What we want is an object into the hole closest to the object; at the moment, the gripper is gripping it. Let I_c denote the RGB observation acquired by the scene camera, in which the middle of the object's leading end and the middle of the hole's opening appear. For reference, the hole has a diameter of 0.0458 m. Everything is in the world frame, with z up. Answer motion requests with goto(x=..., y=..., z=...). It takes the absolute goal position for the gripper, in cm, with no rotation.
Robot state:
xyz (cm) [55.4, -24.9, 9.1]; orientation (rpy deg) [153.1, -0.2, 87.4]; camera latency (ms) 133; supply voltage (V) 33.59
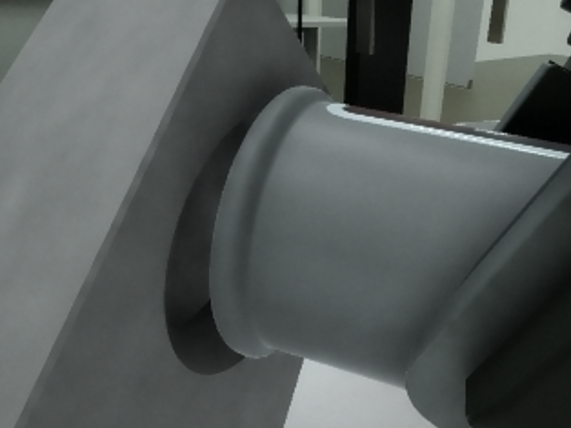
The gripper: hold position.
goto(x=55.4, y=-24.9, z=9.1)
